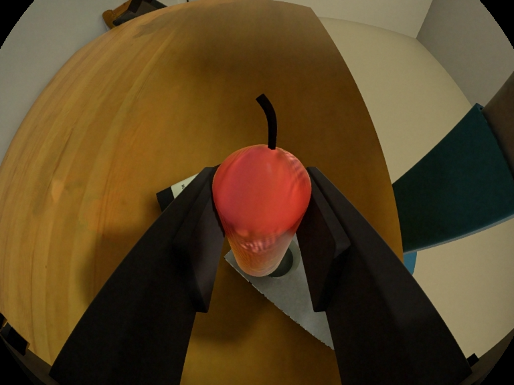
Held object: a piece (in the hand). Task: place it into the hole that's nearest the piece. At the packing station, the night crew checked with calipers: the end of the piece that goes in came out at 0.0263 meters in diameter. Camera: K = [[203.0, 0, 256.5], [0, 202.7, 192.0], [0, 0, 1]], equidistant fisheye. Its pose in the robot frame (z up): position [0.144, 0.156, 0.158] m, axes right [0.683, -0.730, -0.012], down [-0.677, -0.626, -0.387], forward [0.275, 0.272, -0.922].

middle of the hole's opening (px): (278, 256)

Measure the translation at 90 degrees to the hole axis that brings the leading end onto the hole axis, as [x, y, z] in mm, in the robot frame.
[7.7, -9.1, 0.0]
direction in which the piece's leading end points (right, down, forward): [0.00, 0.54, 0.84]
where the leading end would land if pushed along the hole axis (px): (258, 255)

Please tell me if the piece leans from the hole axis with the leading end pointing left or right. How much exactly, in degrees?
left, 1 degree

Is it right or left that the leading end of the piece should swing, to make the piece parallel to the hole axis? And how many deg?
right, 1 degree

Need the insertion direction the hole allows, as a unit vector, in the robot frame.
[0.00, 0.00, -1.00]
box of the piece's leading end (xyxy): [235, 233, 281, 276]

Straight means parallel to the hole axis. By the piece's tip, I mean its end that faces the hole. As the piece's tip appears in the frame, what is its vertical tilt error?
Tip tilted down

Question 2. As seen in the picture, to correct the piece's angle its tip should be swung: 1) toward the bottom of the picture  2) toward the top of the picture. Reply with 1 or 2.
2

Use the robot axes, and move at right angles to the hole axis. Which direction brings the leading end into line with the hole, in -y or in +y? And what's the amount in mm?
-y, 9.1 mm
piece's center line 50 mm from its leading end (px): (259, 216)
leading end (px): (258, 254)
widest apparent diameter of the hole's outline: 45 px
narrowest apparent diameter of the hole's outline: 43 px
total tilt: 10 degrees
